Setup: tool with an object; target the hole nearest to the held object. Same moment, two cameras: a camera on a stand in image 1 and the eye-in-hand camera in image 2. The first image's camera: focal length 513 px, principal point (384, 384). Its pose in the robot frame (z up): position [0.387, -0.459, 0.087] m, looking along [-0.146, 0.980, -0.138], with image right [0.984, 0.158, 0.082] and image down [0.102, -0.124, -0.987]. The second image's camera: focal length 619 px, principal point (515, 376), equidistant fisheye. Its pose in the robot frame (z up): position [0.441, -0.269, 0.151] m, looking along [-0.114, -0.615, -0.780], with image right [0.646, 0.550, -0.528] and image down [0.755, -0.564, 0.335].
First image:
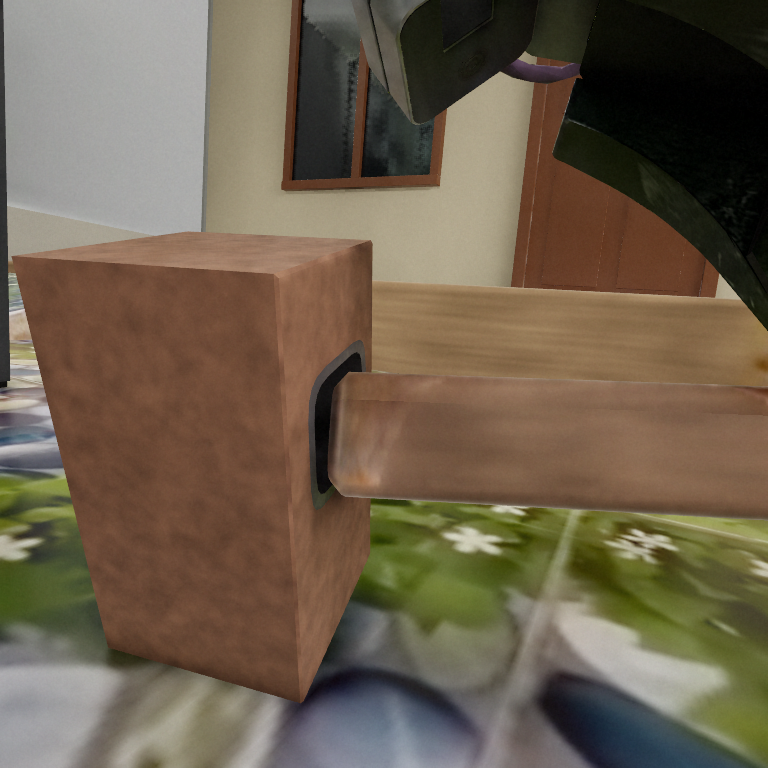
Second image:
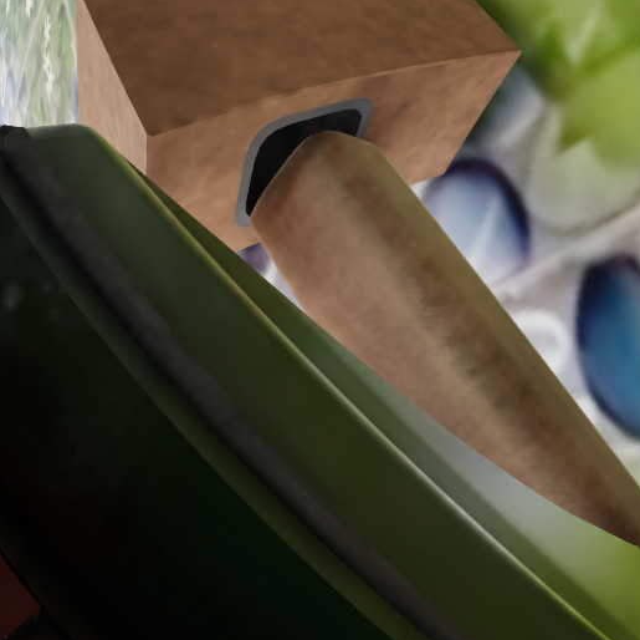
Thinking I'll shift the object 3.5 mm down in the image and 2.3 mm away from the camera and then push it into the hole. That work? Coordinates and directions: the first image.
No. That move goes the wrong way. Tilt the object's rear end 6 degrees down in the image and 4 degrees towards the camera, pivoting on its leading end. Turn it 31 degrees counterclockwise, as seen from its rear end. Move the object 3.5 mm up in the image and 2.3 mm away from the camera. Then slide it straight in.
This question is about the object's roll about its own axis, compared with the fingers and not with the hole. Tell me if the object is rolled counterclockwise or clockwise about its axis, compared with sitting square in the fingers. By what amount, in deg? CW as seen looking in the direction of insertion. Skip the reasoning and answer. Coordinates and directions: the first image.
clockwise, 4 degrees
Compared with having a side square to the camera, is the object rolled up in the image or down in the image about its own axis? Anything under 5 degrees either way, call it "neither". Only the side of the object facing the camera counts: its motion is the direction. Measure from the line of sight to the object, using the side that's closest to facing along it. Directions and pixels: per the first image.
neither
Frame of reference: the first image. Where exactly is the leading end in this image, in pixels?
(343, 435)
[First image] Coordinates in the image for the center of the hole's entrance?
(341, 419)
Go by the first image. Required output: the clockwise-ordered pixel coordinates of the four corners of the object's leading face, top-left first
(331, 372), (359, 392), (353, 486), (323, 490)
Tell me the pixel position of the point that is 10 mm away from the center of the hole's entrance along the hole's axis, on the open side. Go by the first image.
(383, 425)
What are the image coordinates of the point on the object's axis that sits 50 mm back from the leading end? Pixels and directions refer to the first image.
(578, 444)
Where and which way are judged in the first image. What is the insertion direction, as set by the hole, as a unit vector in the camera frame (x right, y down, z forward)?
[-0.96, -0.11, 0.24]
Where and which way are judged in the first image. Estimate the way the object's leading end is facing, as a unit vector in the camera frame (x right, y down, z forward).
[-0.99, -0.02, 0.17]
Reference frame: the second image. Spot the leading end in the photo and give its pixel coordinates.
(309, 178)
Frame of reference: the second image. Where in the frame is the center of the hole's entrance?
(301, 164)
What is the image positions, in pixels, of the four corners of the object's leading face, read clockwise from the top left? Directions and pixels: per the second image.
(311, 122), (376, 144), (309, 224), (241, 215)
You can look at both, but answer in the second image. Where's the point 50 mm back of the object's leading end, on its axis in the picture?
(428, 347)
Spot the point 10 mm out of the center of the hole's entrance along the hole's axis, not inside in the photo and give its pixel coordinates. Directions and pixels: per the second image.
(323, 196)
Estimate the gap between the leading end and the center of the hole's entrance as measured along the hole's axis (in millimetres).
1.8 mm
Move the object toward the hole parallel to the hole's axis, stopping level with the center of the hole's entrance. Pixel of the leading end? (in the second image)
(306, 172)
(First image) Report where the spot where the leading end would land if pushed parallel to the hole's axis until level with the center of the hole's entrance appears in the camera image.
(336, 434)
